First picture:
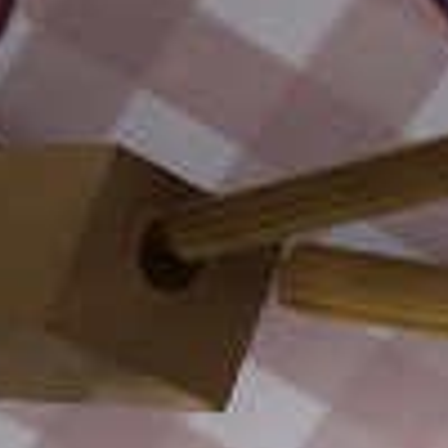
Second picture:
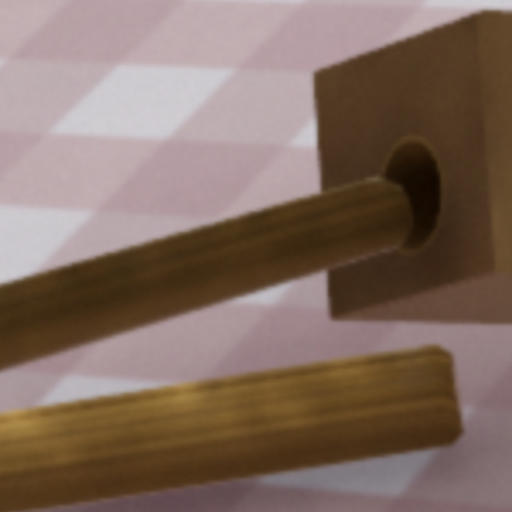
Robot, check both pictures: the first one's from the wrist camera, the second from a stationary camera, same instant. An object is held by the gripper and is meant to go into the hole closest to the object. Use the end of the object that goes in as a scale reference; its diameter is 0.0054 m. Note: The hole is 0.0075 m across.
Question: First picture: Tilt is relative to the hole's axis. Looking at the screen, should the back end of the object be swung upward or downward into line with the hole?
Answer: downward
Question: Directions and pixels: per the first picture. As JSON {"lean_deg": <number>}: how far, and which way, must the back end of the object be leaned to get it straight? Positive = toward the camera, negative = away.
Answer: {"lean_deg": 14}
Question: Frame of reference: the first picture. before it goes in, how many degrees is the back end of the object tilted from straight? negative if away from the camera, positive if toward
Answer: -14°
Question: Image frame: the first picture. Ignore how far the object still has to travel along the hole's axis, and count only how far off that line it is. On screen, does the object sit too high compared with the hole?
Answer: Yes
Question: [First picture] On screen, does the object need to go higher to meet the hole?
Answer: No
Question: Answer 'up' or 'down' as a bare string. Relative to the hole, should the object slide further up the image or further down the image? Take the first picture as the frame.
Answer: down
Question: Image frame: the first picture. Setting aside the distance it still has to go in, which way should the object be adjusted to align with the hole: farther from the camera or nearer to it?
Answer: Farther
